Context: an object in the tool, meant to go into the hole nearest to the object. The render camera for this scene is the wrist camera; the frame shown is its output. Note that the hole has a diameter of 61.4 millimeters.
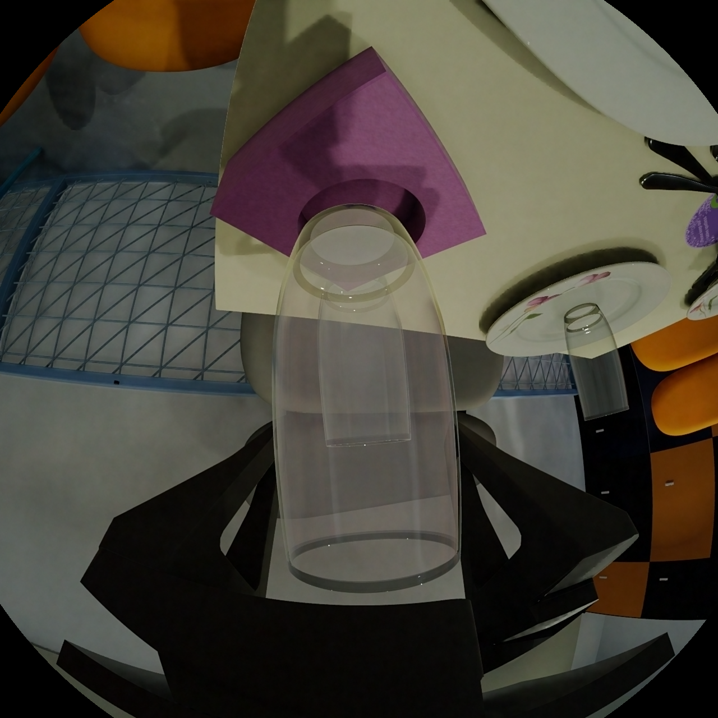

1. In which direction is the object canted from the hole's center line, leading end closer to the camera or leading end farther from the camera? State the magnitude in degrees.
2° farther
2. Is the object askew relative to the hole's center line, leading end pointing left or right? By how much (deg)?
0°
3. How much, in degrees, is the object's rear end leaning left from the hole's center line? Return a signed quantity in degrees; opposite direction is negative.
0
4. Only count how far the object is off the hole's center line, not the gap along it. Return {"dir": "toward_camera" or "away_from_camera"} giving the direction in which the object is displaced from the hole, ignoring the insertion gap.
{"dir": "away_from_camera"}
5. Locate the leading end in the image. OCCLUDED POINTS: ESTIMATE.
[352, 239]
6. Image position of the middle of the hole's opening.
[362, 228]
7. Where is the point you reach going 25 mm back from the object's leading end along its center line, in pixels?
[355, 281]
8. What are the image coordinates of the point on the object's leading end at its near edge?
[347, 201]
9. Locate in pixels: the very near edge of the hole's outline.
[358, 179]
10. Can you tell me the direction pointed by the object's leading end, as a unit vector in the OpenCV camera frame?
[-0.06, -0.94, 0.34]
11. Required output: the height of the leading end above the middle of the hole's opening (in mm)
3.9
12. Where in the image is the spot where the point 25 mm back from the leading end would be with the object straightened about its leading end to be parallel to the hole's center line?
[356, 282]
